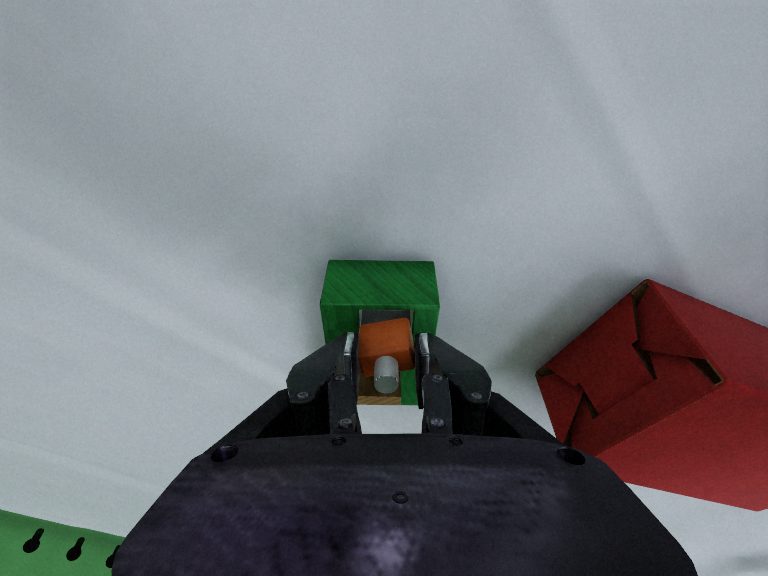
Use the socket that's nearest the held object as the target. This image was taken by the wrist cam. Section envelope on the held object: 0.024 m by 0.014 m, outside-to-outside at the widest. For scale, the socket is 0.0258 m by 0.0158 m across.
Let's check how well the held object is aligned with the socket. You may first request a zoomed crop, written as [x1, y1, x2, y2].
[270, 280, 440, 450]
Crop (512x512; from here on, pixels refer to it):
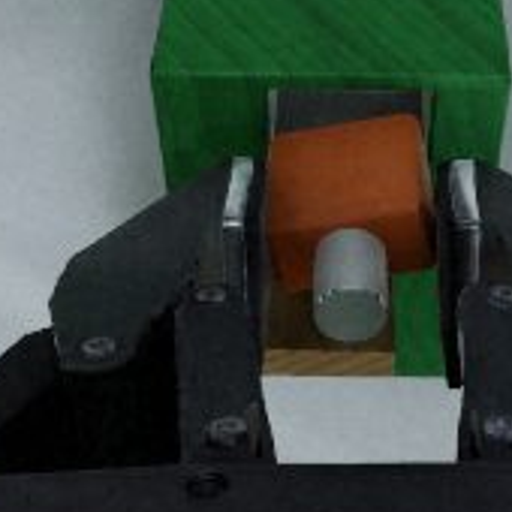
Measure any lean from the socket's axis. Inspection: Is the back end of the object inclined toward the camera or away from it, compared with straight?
The back end is inclined 11.7° toward the camera.
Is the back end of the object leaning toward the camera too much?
Yes
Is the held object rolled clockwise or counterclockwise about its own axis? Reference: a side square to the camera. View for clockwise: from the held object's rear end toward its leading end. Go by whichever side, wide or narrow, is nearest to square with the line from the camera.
counterclockwise
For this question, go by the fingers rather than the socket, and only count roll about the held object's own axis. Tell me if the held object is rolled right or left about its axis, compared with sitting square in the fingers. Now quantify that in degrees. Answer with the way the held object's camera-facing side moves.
left, 12.3 deg
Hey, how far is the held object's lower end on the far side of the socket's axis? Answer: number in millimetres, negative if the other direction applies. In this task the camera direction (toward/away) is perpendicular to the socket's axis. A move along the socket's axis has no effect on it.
1
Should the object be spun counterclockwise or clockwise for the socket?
Clockwise
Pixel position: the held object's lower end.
[349, 152]
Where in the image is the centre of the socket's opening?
[349, 128]
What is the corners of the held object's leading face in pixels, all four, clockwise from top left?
[269, 131], [413, 107], [427, 172], [288, 195]
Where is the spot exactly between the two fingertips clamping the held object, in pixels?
[350, 237]
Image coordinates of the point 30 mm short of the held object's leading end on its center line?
[350, 284]
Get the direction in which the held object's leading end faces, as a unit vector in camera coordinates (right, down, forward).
[0.00, -0.50, 0.87]
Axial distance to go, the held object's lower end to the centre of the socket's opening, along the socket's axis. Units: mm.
5 mm
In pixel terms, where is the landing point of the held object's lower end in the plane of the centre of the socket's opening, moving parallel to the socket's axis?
[349, 131]
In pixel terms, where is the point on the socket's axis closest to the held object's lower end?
[349, 149]
